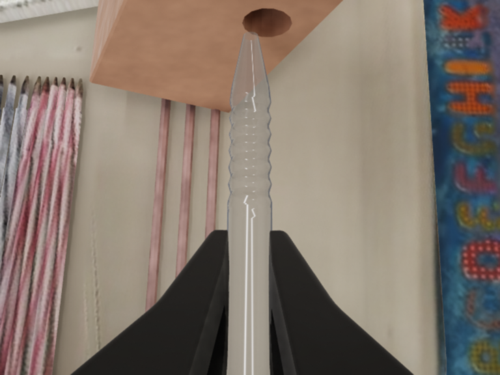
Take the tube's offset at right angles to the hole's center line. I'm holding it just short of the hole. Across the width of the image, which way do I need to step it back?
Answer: To the right.
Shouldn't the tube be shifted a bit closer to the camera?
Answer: Yes
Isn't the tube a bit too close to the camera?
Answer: No
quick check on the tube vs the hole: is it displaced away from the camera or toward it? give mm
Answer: away from the camera, 1.6 mm
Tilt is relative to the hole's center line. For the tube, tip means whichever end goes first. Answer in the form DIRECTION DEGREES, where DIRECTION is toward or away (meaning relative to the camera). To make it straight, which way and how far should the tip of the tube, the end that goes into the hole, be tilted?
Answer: toward 1.9
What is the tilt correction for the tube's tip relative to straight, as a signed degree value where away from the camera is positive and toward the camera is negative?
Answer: -1.9°
